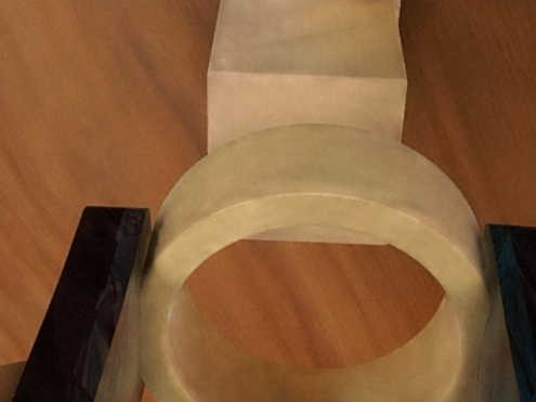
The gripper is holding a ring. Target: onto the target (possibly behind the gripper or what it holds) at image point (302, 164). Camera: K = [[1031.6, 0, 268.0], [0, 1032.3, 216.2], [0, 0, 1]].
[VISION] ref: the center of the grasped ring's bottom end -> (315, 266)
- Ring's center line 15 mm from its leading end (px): (312, 348)
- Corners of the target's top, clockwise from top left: (205, 73), (409, 80), (391, 247), (207, 240)
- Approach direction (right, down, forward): [0.04, -0.56, 0.83]
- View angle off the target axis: 31°
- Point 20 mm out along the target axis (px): (301, 244)
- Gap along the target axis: 28.8 mm
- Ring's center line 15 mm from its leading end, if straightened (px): (315, 348)
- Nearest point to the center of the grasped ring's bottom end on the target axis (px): (300, 285)
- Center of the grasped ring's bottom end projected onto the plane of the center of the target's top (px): (315, 147)

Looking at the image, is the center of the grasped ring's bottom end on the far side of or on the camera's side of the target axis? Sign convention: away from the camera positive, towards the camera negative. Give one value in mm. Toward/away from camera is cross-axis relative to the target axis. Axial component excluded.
-3.0

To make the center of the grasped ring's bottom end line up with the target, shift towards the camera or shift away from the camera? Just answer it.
Away

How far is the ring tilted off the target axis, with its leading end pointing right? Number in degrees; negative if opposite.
1
